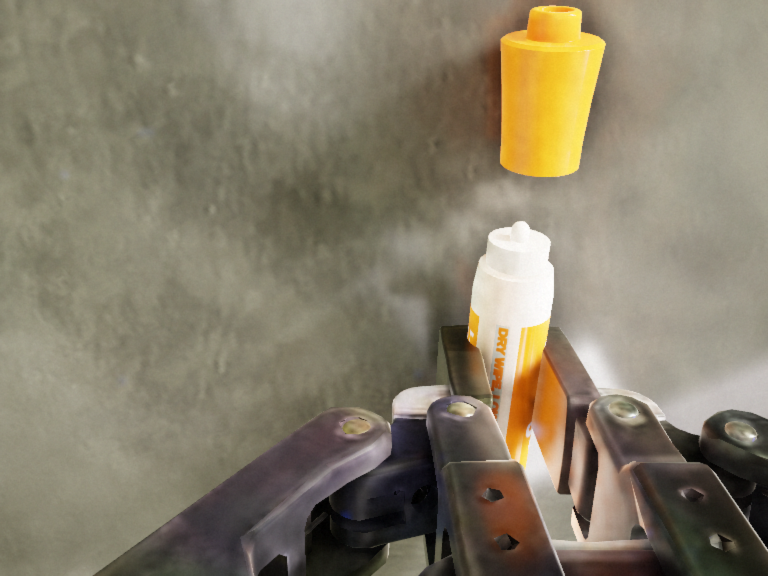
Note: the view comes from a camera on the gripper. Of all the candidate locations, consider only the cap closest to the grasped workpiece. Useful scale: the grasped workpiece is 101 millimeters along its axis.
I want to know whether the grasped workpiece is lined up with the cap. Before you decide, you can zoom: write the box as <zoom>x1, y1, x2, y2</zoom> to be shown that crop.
<zoom>340, 100, 660, 420</zoom>
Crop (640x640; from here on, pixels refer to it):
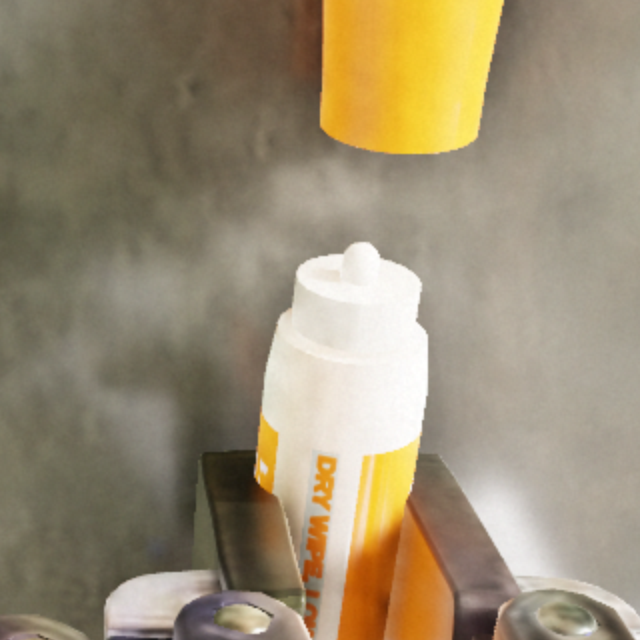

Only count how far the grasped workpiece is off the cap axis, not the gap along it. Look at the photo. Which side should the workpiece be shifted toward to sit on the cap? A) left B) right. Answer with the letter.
B

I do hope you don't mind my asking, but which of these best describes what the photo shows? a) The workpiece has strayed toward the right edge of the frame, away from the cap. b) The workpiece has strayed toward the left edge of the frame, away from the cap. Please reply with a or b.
b
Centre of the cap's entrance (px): (398, 126)

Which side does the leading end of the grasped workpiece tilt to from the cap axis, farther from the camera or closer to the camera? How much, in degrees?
Farther, 2°

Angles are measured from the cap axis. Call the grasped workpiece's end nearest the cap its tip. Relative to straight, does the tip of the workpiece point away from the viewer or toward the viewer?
away

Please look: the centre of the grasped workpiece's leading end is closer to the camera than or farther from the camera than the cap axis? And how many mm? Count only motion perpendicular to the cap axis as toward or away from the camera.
Closer, 3 mm
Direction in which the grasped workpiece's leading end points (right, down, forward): [0.03, -0.88, -0.47]
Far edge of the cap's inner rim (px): (400, 103)

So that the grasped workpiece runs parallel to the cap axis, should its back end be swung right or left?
Right

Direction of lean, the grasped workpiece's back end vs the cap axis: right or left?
Left
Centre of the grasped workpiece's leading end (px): (363, 243)
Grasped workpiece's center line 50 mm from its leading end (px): (311, 634)
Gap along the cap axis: 11 mm
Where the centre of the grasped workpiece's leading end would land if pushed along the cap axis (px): (374, 136)
